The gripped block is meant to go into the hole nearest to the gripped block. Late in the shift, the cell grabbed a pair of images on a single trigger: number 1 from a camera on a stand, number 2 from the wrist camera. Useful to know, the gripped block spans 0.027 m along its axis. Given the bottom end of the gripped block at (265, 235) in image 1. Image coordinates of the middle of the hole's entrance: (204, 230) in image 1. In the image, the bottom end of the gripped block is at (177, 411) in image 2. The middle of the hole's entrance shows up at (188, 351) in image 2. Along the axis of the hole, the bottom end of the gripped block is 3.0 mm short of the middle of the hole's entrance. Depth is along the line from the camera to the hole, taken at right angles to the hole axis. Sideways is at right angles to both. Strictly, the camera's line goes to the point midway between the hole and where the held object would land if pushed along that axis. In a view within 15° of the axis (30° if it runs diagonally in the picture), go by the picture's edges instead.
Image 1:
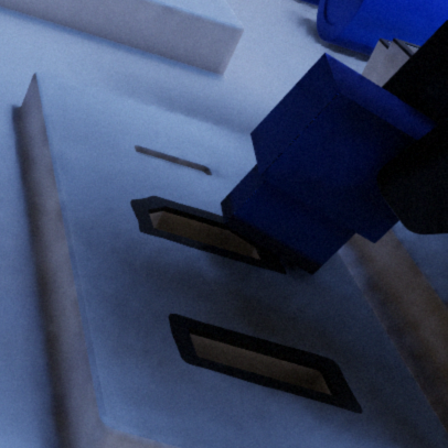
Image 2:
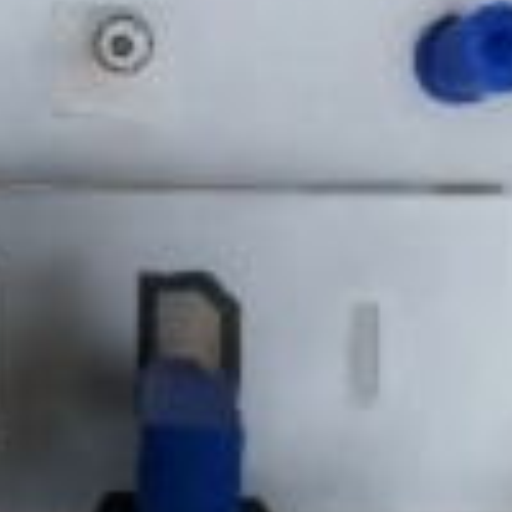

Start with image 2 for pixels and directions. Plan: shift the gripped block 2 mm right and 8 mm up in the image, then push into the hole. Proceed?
Not yet. Swing the gripped block's tail end 9 deg right and 13 deg up in the image, pivoting on its leading end. Then make that move, and slide it straight in.
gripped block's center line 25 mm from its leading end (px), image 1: (382, 116)
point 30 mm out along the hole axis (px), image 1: (289, 54)
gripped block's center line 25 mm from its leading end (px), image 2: (186, 499)
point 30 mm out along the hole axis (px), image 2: (245, 389)
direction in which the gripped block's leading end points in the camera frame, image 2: [0.08, -0.23, 0.97]
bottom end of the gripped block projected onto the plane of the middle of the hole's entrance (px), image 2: (173, 407)
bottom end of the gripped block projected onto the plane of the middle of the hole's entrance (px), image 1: (257, 251)
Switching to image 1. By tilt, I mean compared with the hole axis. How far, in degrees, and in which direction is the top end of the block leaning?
16° to the right
